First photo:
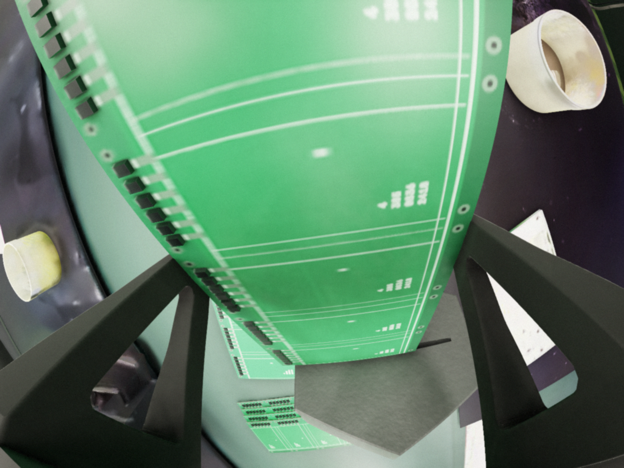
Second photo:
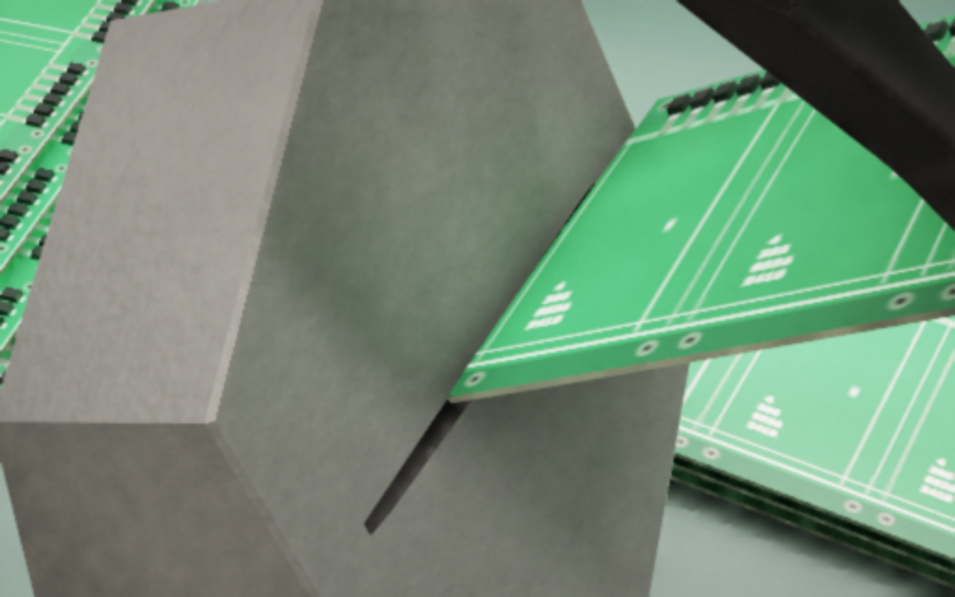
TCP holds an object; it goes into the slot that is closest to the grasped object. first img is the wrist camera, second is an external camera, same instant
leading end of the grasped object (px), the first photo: (348, 359)
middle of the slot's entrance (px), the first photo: (385, 350)
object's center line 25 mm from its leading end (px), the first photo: (345, 348)
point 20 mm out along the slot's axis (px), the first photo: (387, 335)
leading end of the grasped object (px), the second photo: (562, 237)
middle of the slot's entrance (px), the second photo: (501, 343)
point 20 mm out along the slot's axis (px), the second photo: (610, 340)
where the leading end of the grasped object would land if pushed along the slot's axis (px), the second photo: (556, 237)
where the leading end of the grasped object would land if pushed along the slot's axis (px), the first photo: (348, 360)

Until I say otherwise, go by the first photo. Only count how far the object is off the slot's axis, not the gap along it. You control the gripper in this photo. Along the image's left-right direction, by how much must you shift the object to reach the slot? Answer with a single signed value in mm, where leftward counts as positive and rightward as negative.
-22.5 mm

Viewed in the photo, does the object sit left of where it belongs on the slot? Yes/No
Yes

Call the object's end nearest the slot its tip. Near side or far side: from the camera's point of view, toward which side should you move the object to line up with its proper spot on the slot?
Far side

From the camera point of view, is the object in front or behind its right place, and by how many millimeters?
In front, 5.3 mm

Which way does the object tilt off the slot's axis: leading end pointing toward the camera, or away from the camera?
away

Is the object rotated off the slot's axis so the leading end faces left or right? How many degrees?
0°

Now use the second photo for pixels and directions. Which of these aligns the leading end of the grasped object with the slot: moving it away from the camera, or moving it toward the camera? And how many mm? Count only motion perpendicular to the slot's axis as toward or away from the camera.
16.4 mm toward

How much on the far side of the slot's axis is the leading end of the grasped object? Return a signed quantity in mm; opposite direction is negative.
16.4

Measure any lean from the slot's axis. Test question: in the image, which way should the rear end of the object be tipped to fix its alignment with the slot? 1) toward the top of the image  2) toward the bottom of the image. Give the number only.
2

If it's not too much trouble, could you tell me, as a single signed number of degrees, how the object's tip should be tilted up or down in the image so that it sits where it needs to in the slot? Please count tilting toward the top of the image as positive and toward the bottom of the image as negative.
+7°

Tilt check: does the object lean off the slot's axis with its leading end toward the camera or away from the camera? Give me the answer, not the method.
away

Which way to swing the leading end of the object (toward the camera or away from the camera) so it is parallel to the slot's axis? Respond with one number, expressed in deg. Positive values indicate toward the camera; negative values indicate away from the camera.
5
